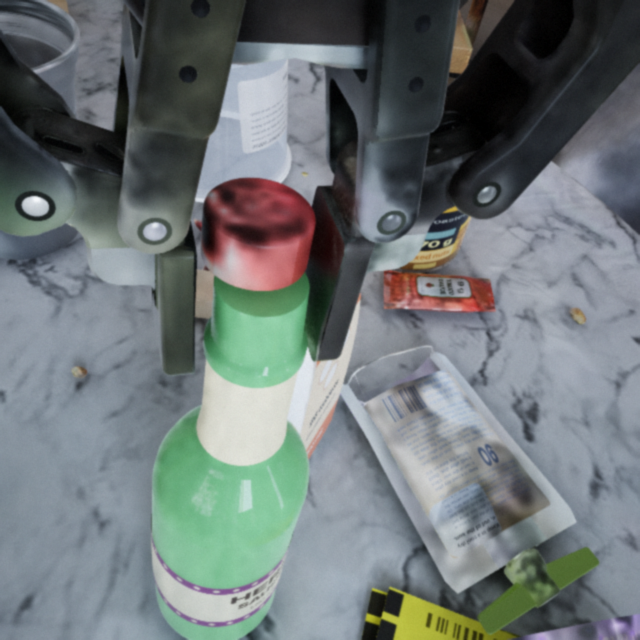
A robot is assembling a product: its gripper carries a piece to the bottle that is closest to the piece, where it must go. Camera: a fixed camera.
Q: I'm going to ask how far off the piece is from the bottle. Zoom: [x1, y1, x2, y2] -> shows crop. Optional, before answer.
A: [180, 140, 380, 340]
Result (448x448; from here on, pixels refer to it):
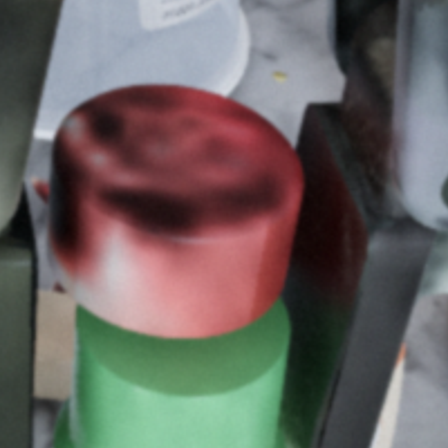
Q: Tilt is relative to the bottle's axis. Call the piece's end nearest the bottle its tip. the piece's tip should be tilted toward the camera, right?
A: no
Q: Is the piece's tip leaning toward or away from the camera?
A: It's leaning toward the camera.
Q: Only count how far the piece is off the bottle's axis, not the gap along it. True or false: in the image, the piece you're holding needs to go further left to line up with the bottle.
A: False
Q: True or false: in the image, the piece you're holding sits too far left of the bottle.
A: True
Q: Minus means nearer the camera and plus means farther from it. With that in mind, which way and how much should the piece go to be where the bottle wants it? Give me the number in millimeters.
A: -8 mm
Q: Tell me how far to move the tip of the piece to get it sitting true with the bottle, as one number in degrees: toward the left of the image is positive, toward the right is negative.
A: -4°
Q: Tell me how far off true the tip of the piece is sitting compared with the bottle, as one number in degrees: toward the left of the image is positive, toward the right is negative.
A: 4°
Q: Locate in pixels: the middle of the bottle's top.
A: (184,317)
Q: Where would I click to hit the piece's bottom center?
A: (167,256)
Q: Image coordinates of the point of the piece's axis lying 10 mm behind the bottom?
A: (179,177)
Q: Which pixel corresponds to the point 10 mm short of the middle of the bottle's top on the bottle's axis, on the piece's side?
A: (190,241)
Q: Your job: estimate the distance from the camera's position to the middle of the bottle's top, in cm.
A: 14.3 cm
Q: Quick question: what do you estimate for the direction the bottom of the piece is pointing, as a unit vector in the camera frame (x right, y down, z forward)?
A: [-0.19, 0.69, 0.70]
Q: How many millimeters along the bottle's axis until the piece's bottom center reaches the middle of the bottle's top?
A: 1 mm
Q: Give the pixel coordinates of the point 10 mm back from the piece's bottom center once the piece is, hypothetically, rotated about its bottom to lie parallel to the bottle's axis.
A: (172,179)
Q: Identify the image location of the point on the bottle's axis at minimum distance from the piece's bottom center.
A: (185,309)
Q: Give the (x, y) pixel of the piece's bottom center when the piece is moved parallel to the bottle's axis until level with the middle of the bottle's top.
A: (166,263)
